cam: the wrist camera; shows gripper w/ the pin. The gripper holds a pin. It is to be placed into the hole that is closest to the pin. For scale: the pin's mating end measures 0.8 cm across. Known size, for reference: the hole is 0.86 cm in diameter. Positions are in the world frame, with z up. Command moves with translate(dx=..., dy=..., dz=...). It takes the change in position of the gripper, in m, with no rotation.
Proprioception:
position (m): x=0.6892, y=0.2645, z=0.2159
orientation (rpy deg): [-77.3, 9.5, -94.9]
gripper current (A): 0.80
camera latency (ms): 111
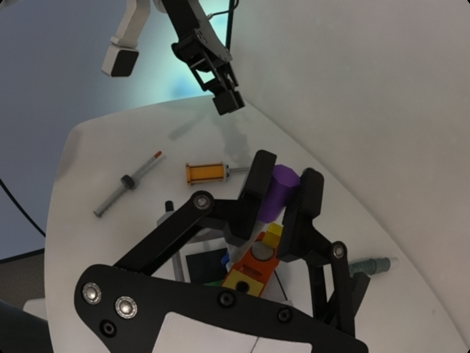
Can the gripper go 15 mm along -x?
translate(dx=-0.0150, dy=0.0000, dz=0.0000)
